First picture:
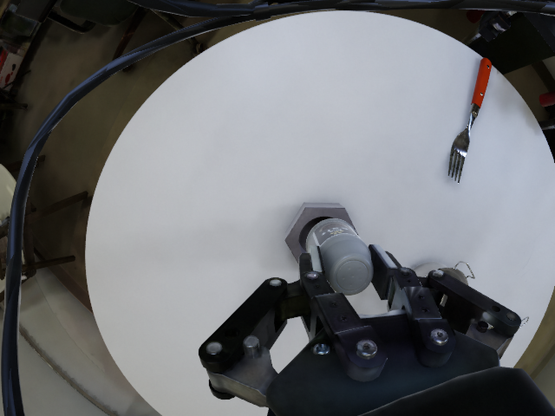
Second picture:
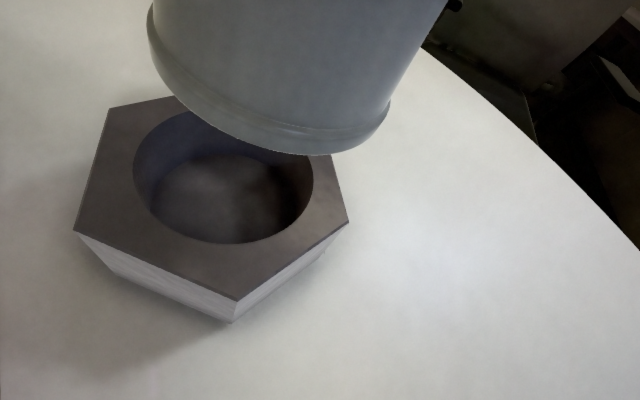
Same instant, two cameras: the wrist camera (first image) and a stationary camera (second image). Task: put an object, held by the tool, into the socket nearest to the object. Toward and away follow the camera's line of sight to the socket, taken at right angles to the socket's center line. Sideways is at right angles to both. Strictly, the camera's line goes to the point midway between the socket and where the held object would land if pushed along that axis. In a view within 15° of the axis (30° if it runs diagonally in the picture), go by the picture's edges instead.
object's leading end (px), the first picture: [332, 244]
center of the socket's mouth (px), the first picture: [323, 241]
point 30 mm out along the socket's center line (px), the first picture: [328, 251]
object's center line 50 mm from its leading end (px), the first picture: [344, 263]
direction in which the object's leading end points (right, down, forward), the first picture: [0.04, -0.12, 0.99]
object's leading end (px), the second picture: [280, 73]
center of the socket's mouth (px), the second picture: [233, 165]
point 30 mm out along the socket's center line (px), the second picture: [240, 74]
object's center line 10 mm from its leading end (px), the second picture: [294, 21]
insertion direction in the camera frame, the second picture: [-0.31, 0.53, 0.79]
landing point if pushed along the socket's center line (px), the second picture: [259, 172]
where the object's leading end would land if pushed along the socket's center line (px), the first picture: [326, 233]
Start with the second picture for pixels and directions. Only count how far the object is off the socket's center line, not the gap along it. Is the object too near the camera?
Yes
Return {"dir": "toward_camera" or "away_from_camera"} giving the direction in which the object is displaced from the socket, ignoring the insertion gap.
{"dir": "toward_camera"}
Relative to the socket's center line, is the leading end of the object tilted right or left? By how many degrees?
left, 3°
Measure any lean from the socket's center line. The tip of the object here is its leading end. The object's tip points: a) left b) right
a
